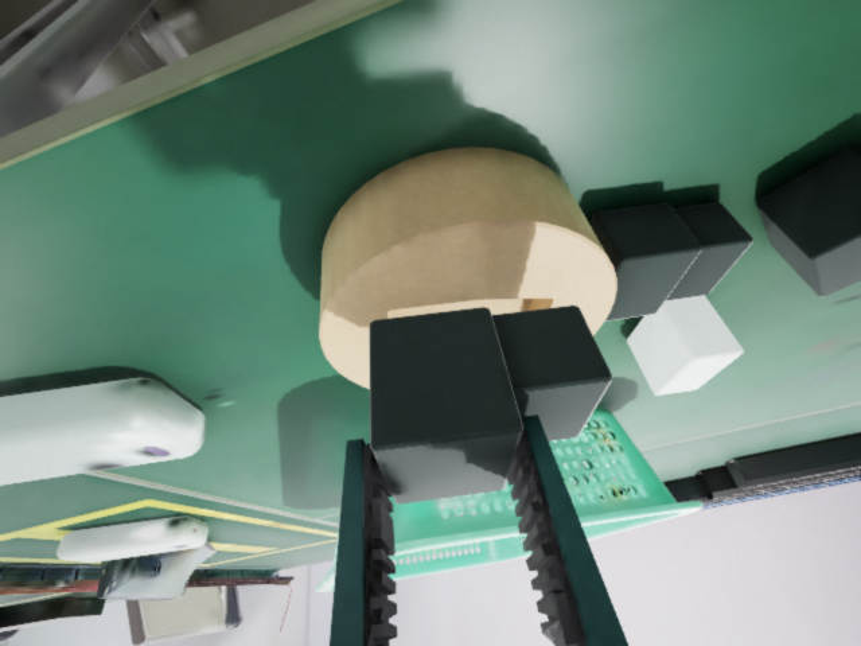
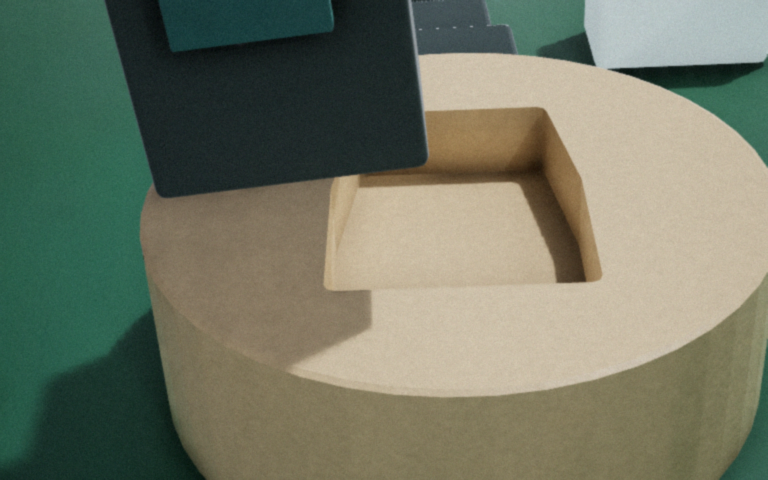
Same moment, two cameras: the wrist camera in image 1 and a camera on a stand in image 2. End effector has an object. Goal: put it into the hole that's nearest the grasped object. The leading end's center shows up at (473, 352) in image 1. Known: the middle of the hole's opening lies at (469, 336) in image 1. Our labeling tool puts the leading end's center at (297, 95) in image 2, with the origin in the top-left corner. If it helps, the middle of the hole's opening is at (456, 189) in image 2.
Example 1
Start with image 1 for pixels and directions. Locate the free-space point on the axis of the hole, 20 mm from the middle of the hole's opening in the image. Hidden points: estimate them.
(478, 377)
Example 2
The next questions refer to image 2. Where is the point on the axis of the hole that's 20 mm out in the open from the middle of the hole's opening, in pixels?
(454, 99)
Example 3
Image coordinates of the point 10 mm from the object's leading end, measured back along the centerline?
(288, 47)
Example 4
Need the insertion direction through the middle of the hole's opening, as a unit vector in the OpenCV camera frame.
[0.05, 0.83, 0.55]
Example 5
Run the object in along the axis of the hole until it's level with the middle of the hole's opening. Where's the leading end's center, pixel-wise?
(307, 209)
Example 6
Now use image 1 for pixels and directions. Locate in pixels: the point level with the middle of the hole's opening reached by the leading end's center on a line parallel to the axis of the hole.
(460, 295)
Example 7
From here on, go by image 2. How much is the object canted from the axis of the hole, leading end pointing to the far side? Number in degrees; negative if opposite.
1
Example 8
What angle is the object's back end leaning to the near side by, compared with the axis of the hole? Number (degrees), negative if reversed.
1
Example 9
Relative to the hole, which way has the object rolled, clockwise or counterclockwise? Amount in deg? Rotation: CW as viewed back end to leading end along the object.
counterclockwise, 2 degrees
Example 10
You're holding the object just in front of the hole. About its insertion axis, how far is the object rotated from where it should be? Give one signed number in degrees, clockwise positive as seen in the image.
-2°
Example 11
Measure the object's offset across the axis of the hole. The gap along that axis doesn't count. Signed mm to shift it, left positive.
-29.2 mm
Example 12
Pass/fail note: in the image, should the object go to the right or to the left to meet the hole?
To the right
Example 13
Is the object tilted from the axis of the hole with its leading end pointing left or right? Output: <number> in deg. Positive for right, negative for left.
5
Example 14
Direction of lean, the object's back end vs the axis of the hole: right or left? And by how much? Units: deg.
left, 5 degrees
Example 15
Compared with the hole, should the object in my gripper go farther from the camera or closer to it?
It should go farther from the camera.
